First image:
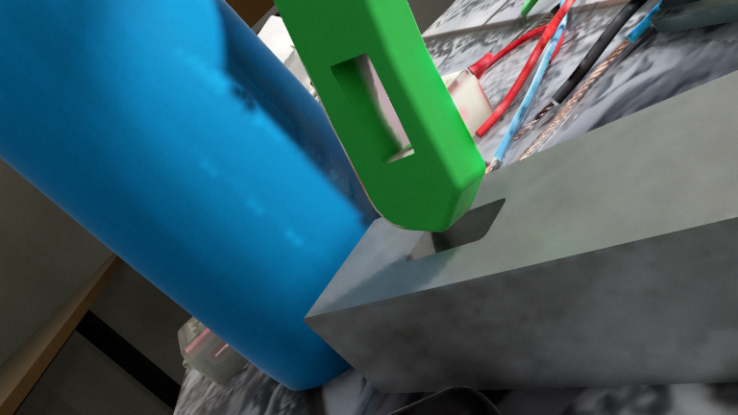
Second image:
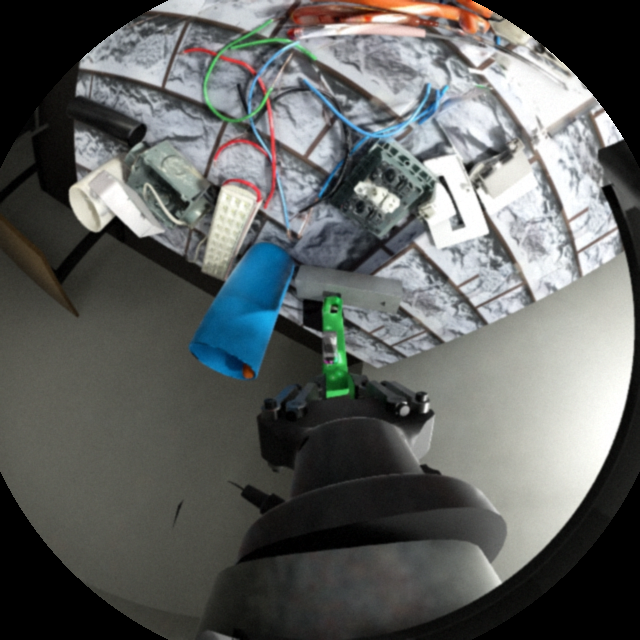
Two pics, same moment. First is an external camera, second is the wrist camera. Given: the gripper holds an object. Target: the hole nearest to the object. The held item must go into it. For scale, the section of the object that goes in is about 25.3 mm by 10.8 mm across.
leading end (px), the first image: (441, 223)
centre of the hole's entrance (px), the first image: (453, 231)
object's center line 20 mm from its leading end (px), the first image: (401, 134)
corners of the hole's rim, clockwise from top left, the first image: (428, 225), (508, 196), (483, 238), (403, 262)
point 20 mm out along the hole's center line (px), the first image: (389, 164)
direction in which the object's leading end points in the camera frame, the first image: [0.42, 0.87, 0.24]
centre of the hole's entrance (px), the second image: (331, 294)
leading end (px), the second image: (332, 299)
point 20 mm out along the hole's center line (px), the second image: (328, 306)
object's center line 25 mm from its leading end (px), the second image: (332, 310)
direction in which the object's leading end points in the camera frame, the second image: [0.03, -0.64, 0.77]
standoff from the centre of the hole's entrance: 4 mm
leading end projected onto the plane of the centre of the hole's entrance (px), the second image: (333, 296)
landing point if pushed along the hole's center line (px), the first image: (455, 238)

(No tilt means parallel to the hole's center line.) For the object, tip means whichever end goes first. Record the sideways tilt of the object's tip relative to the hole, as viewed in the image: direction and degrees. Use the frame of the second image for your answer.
Left, 8.2°

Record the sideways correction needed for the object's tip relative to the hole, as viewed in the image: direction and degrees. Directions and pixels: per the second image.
Right, 8.2°

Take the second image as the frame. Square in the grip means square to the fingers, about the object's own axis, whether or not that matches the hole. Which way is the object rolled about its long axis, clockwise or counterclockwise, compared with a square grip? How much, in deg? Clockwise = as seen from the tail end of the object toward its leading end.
1.2° clockwise

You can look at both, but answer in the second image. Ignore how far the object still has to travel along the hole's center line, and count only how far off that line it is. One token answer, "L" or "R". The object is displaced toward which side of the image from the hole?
R

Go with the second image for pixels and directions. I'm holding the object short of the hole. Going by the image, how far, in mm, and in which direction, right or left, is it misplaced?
3 mm, right

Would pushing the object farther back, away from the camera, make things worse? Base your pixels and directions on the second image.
Yes

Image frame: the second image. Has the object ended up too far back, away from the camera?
Yes

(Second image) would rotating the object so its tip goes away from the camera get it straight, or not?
no

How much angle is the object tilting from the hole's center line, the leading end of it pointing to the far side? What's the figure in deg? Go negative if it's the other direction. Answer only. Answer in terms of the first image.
-0.6
